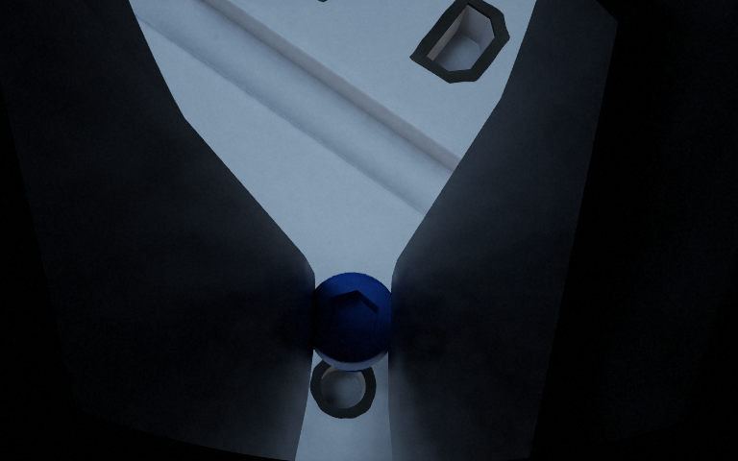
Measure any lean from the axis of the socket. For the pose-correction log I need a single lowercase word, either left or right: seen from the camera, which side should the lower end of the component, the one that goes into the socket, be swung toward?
left

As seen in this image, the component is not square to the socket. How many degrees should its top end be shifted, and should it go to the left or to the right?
6 degrees, to the right

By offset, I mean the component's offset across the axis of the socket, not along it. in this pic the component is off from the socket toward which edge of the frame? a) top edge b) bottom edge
a

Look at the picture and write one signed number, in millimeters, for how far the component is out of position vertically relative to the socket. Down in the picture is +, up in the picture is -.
-3.7 mm

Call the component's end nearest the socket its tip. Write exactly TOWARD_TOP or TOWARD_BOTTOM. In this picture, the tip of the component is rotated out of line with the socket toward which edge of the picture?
TOWARD_TOP

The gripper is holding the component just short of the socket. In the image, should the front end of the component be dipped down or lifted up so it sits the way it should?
down
